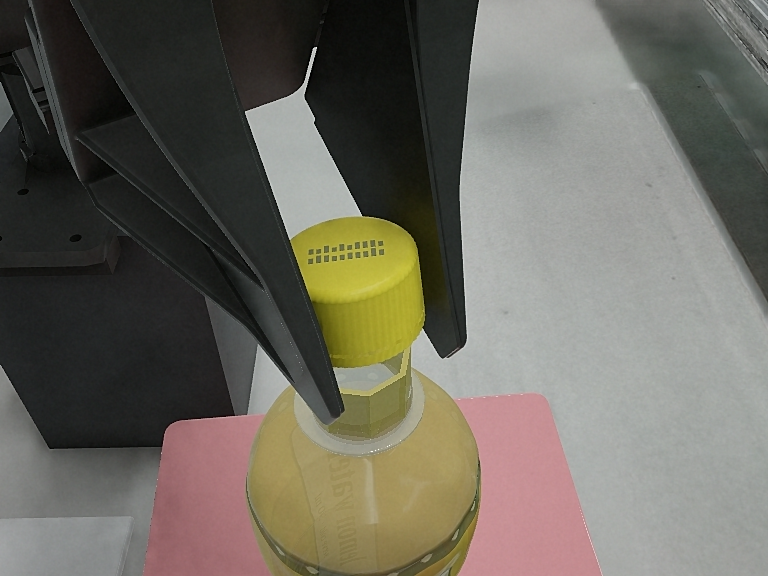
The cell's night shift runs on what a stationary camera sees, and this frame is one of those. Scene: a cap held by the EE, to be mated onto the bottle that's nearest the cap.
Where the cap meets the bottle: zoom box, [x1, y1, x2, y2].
[220, 220, 460, 460]
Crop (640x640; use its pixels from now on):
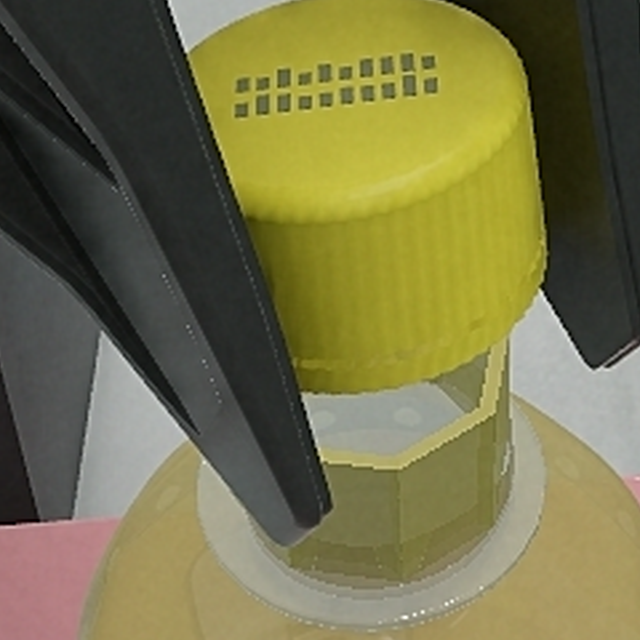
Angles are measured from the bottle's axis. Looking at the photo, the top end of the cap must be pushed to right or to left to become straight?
right
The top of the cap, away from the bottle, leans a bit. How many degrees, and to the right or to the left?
5° to the left
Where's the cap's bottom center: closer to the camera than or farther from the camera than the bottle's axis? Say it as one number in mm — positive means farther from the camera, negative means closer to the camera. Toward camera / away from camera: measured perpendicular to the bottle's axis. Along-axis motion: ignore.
4
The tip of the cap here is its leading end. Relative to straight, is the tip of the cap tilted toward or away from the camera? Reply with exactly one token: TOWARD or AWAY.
TOWARD
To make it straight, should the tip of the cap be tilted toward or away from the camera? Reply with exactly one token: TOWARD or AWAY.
AWAY
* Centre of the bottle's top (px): (364,353)
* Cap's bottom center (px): (365,268)
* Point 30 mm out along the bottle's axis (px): (349,97)
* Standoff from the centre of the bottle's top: 7 mm
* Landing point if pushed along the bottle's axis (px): (368,319)
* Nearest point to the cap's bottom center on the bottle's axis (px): (361,303)
